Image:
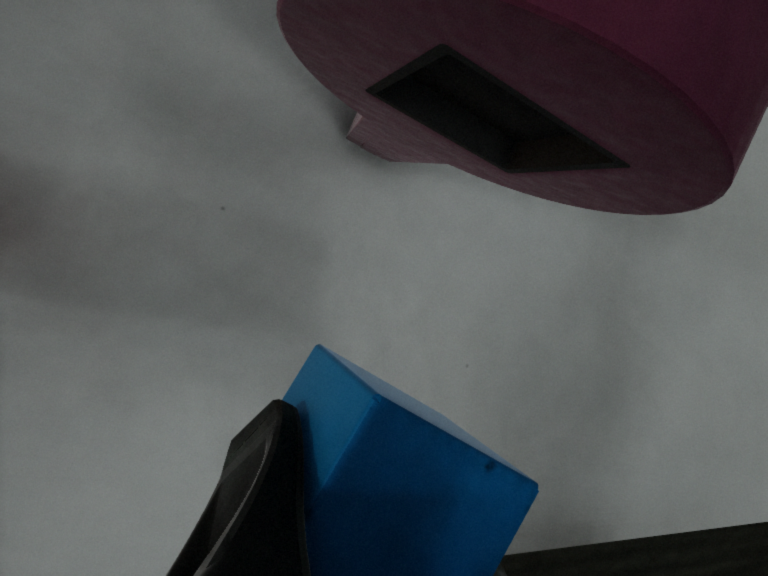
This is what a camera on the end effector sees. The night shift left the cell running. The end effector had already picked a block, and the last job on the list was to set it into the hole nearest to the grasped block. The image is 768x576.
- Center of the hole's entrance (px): [483, 124]
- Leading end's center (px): [418, 407]
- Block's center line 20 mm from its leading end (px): [379, 475]
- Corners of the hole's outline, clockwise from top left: [375, 93], [448, 53], [616, 162], [506, 169]
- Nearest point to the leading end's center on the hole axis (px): [373, 374]
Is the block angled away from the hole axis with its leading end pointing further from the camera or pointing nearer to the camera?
Further
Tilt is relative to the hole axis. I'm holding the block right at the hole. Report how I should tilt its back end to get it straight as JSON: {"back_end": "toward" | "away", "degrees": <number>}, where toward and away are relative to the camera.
{"back_end": "away", "degrees": 8}
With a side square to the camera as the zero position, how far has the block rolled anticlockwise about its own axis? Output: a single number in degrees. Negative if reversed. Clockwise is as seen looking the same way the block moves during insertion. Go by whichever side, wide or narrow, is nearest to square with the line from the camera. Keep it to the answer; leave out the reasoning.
-32
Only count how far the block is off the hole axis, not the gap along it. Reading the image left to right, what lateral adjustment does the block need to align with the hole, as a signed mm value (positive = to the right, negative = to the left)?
-15.0 mm
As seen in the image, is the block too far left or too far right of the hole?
Too far right
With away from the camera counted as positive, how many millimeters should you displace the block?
14.8 mm
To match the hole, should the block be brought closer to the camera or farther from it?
Farther
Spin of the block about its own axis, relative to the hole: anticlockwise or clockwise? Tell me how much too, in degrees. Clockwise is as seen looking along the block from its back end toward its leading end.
1° clockwise
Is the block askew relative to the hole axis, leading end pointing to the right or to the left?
Right
